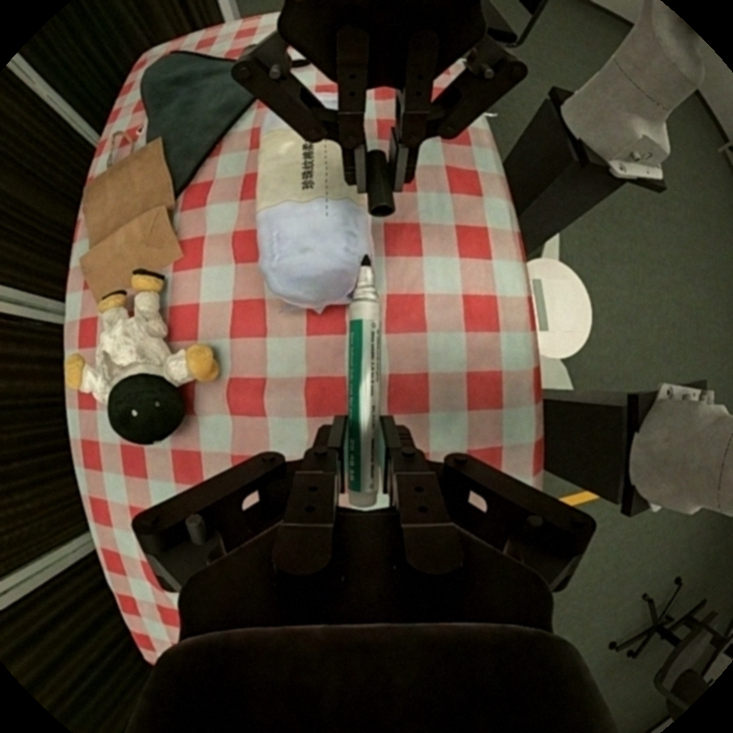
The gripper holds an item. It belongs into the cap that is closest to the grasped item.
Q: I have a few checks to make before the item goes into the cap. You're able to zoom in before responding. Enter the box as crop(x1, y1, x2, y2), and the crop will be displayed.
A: crop(280, 130, 460, 310)
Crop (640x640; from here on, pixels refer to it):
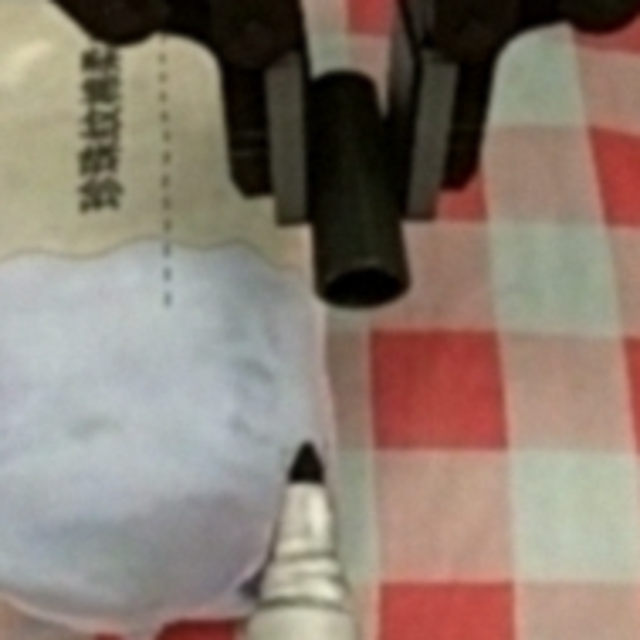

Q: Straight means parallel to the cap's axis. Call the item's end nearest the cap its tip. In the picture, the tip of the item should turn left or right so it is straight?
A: left

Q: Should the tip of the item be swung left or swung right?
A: It should be swung left.

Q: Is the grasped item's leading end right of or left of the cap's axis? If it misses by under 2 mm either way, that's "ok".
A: Left

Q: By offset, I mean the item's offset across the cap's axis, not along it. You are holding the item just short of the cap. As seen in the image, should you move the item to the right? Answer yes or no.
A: Yes

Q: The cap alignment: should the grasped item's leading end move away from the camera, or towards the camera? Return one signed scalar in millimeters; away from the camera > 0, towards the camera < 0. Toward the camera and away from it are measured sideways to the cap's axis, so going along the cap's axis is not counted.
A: 14.0

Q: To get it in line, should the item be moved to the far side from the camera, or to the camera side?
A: To the far side from the camera, 14.0 mm.

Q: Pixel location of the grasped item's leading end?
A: [307, 443]

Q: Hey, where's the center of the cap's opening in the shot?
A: [362, 288]

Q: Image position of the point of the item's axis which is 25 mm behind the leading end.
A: [304, 608]

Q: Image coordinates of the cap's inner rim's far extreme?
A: [363, 305]

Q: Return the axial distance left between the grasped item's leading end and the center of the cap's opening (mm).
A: 32.9 mm

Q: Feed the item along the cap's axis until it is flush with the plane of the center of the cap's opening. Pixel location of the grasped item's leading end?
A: [290, 252]
